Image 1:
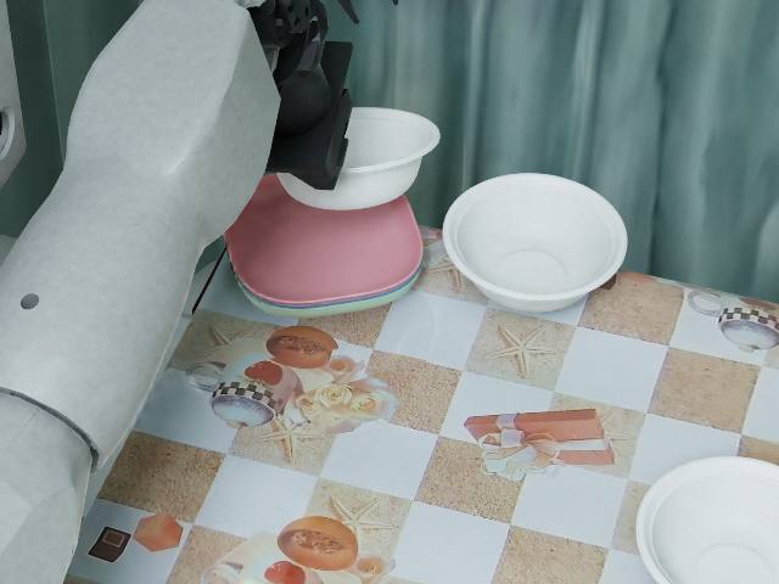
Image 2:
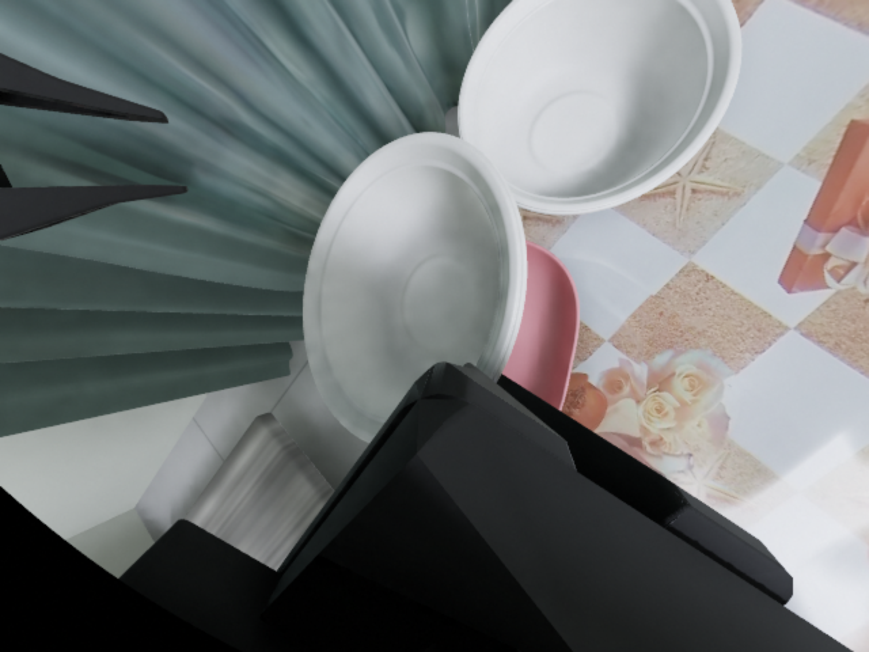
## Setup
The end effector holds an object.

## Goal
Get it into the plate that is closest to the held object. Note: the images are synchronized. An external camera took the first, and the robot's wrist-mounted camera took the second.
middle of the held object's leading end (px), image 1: (349, 192)
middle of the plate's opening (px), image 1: (321, 230)
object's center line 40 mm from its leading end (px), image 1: (346, 141)
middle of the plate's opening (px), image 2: (453, 342)
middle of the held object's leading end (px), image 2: (437, 303)
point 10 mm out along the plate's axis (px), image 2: (449, 343)
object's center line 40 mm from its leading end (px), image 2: (382, 292)
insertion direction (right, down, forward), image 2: [0.32, -0.01, 0.95]
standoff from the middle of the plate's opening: 29 mm
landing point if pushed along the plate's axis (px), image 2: (450, 306)
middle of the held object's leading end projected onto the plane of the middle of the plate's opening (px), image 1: (349, 221)
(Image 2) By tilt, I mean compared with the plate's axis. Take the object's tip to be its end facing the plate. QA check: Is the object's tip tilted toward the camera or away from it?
The tip is tilted 21° toward the camera.
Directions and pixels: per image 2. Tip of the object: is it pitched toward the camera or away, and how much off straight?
Toward, 21°
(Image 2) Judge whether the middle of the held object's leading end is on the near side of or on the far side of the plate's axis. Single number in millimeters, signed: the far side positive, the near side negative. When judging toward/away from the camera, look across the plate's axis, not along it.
+1
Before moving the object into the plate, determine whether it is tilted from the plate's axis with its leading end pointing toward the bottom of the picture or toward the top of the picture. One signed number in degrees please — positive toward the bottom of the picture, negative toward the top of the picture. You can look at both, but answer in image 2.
+5
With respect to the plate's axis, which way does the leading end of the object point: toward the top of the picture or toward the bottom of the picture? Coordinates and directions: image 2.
down
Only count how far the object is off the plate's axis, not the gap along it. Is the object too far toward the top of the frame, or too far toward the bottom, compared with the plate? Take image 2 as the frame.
Too far toward the top
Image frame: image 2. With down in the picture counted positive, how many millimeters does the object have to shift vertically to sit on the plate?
23 mm
